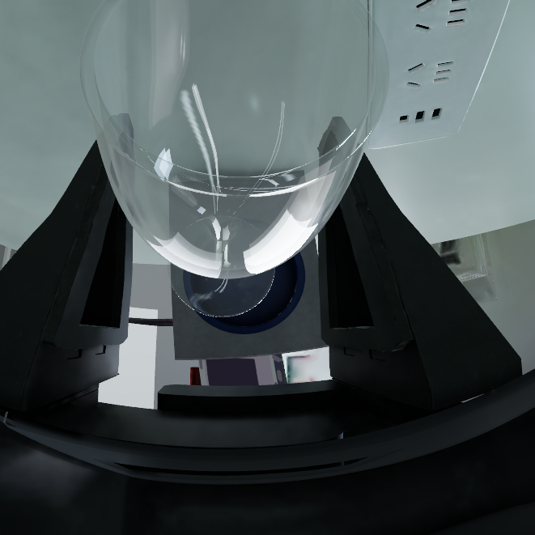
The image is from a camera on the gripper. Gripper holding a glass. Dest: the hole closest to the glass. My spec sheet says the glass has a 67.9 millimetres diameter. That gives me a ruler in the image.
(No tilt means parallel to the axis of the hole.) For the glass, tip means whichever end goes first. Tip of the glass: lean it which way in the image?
Right

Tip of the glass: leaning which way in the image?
Left

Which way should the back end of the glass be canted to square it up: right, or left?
It should be canted left.

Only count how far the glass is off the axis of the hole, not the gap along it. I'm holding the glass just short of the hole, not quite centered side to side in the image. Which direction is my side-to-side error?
Leftward.

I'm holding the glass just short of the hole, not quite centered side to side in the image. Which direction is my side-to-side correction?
Rightward.

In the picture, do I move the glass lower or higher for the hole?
Move it lower in the picture.

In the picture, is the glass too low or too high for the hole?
It's too high in the picture.
